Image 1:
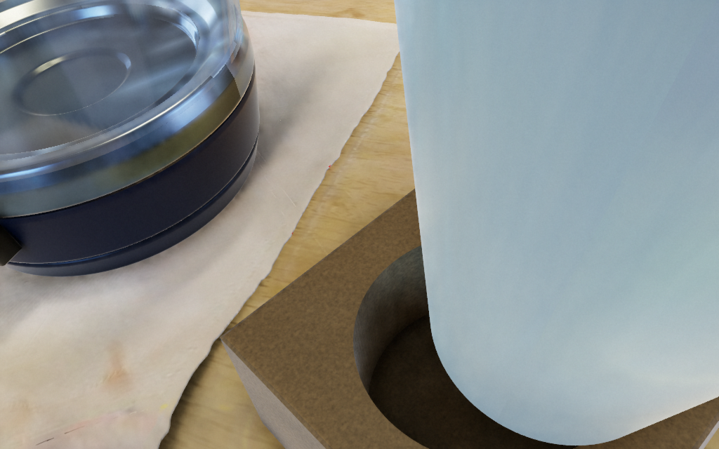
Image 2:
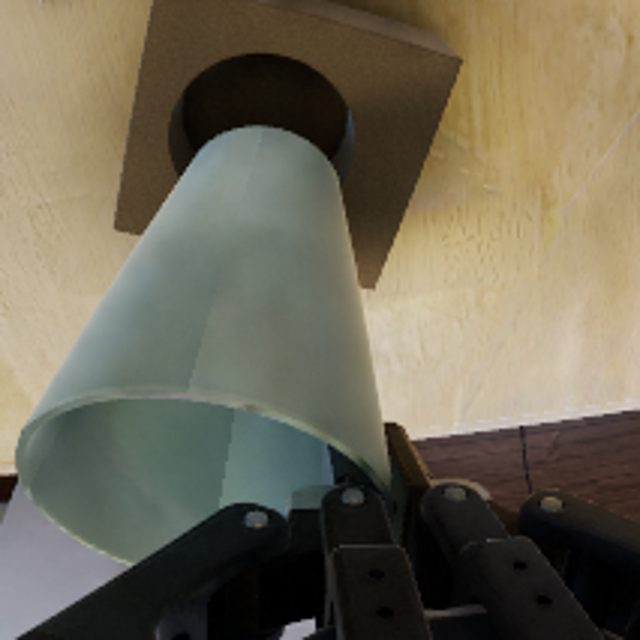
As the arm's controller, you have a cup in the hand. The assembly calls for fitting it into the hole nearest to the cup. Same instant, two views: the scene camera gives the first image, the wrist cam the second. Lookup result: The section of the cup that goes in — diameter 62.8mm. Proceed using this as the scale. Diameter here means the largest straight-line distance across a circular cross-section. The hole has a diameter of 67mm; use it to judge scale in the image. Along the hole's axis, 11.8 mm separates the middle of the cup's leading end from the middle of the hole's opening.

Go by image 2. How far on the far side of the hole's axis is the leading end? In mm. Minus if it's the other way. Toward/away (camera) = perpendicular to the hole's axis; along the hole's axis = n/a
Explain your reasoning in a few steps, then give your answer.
Image 2: leading end at (263, 191), hole at (261, 142)
Image 1: leading end at (550, 323), hole at (487, 331)
Let g be the gap along the axis, d the offset away from image 2's camera, and s the offset to the right in image 2
s ≈ 2.7 mm
In image 2 it looks 17.4 mm out along the axis: 0.34 g + 0.94 d - 0.01 s = 17.4
In image 1 it looks 3.0 mm out along the axis: 0.56 g - 0.39 d + 0.73 s = 3.0
Solving: g = 11.8 mm, d = 14.3 mm
Final answer: 14.3
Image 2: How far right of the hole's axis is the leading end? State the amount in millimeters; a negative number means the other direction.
2.7
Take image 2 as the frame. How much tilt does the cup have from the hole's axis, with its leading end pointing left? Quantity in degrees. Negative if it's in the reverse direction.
-3
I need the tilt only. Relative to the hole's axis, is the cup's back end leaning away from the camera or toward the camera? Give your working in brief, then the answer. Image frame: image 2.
If it were straight, the cup would be seen about 24° from end-on
It's seen about 34° from end-on
Its back end leans 34 - 24 = 10° away from the camera, so its leading end points toward the camera
Final answer: Away
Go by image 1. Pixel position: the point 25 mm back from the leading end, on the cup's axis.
(582, 264)
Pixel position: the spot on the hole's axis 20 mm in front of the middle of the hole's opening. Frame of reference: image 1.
(489, 280)
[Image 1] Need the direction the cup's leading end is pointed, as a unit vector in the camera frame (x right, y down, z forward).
[0.01, 0.58, 0.81]
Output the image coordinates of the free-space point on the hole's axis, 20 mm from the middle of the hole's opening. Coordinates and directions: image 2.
(258, 162)
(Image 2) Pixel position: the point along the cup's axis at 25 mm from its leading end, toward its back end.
(254, 234)
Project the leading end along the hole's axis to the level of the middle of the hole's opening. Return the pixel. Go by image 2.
(264, 179)
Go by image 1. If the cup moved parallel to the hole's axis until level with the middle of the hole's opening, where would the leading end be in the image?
(545, 351)
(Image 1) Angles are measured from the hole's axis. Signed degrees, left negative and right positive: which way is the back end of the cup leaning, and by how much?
+8°
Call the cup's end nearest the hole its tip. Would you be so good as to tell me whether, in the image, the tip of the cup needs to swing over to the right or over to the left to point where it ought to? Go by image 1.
It needs to swing 8° over to the right.
